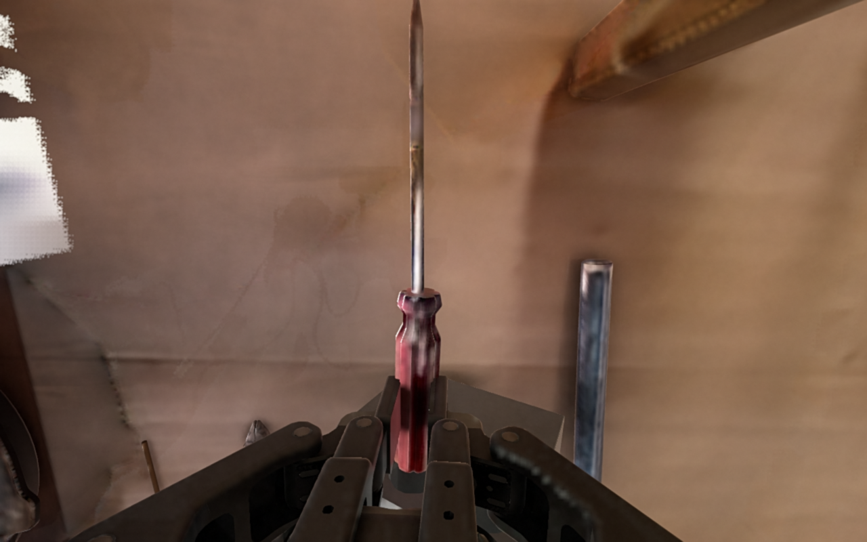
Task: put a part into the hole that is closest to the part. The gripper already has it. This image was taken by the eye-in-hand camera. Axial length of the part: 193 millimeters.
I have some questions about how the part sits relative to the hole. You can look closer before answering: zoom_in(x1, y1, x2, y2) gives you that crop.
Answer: zoom_in(300, 302, 540, 542)
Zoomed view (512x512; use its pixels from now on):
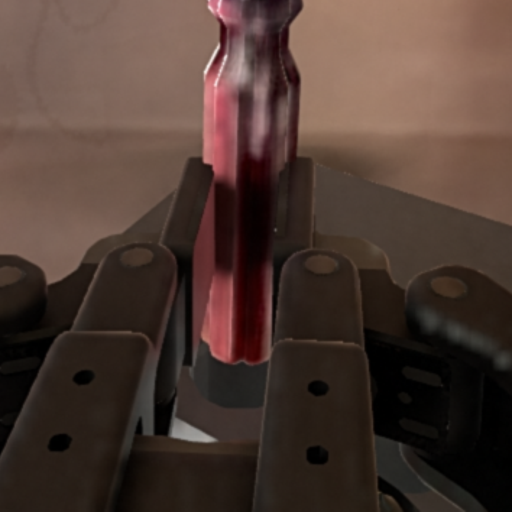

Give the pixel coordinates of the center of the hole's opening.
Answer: x=242, y=365

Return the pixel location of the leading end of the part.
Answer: x=244, y=340

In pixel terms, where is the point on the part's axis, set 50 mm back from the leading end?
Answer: x=248, y=135

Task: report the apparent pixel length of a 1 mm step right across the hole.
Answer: 4.5

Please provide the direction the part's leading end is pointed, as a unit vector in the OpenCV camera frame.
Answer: [-0.03, 0.97, 0.23]

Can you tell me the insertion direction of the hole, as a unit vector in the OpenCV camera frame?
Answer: [-0.02, 0.97, 0.25]

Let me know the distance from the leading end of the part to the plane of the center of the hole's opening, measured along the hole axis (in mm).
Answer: 4.8 mm

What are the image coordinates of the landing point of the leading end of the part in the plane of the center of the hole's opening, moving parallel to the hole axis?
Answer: x=244, y=358

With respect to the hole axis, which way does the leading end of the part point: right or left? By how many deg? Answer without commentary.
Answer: left, 0.8°

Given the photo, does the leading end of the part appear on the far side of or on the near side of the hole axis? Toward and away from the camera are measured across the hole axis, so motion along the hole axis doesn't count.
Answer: far side

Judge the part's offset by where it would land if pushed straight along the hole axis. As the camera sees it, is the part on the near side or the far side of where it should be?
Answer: the far side

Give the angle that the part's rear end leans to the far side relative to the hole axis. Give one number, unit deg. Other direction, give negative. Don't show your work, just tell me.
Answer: 1.4

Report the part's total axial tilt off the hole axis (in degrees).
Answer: 1.7°

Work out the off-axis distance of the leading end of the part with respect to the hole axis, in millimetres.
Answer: 1.9 mm
